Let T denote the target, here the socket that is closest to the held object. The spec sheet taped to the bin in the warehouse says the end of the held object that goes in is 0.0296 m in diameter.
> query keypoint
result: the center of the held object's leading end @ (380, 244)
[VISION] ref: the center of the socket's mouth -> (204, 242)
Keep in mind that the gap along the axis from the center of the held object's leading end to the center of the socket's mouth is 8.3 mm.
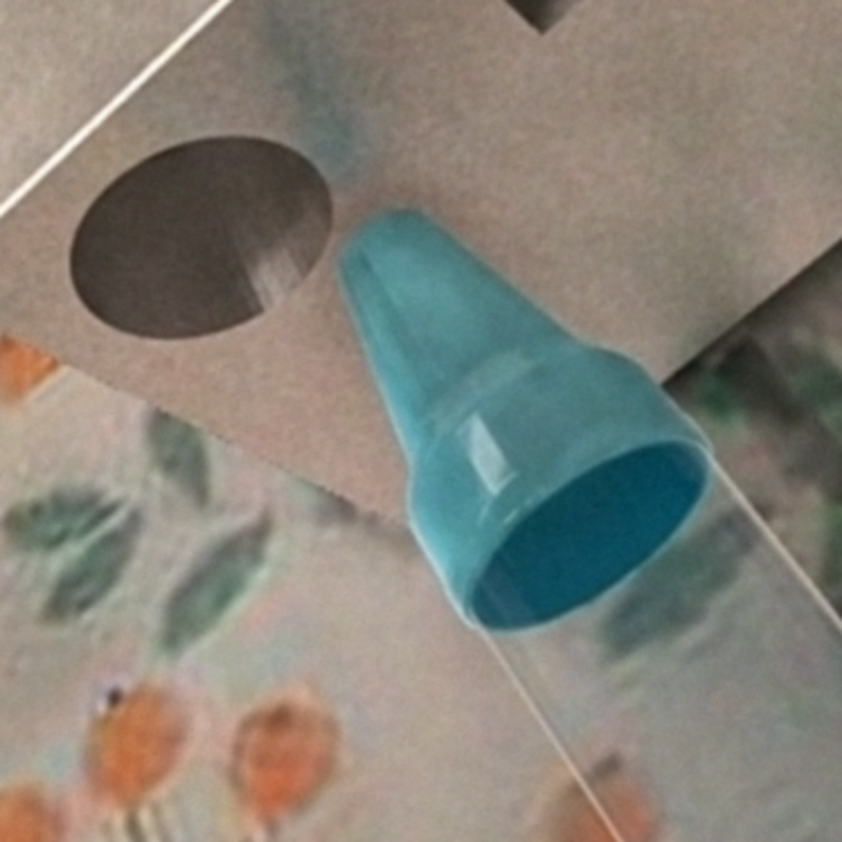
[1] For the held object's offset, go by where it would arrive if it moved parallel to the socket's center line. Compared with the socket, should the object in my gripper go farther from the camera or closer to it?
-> It should go closer to the camera.
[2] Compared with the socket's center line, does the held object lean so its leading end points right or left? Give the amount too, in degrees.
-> 6.9° left
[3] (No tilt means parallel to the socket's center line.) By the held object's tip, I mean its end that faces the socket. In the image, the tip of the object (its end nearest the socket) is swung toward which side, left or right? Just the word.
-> left
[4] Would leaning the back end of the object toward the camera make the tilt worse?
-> No
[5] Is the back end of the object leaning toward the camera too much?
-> No
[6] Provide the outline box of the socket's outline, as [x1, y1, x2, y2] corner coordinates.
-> [69, 136, 331, 339]
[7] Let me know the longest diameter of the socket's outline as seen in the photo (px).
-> 272
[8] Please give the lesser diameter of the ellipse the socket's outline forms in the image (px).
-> 189
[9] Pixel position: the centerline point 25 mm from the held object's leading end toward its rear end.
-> (490, 396)
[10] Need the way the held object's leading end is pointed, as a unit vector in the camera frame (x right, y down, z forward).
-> [-0.52, -0.70, 0.50]
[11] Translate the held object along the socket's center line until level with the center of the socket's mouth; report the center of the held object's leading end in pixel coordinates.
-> (356, 198)
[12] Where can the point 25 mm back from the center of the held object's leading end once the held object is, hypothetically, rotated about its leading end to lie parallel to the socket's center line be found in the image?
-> (461, 397)
